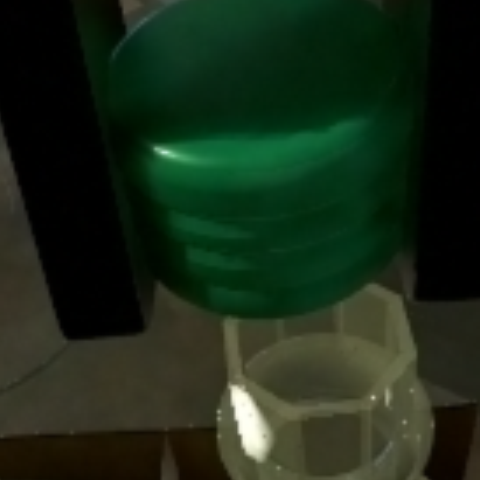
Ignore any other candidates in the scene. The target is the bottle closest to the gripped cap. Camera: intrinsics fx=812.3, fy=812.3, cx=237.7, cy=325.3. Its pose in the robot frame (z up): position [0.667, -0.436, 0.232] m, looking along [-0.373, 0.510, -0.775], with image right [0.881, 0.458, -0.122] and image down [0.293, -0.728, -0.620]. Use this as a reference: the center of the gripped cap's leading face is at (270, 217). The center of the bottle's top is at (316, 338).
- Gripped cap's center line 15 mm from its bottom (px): (255, 85)
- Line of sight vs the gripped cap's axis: 44 degrees
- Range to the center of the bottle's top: 8.4 cm
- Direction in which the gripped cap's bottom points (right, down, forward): [0.11, 0.59, 0.80]
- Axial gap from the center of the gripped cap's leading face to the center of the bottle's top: 12.9 mm
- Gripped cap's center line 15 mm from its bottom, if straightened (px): (253, 82)
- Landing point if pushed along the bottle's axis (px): (281, 304)
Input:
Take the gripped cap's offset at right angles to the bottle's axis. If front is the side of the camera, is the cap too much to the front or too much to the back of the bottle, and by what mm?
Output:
Too much to the back, 5.0 mm.
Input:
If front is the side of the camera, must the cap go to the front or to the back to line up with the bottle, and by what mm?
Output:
To the front, 5.0 mm.
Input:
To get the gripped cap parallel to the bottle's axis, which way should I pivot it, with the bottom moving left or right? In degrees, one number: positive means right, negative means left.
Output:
1
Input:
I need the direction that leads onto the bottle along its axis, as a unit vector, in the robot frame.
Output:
[0.00, 0.00, -1.00]
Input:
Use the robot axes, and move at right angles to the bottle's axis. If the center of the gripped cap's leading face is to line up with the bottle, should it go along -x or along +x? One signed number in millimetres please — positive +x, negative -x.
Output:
5.3
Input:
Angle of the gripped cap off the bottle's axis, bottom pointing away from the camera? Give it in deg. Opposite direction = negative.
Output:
2
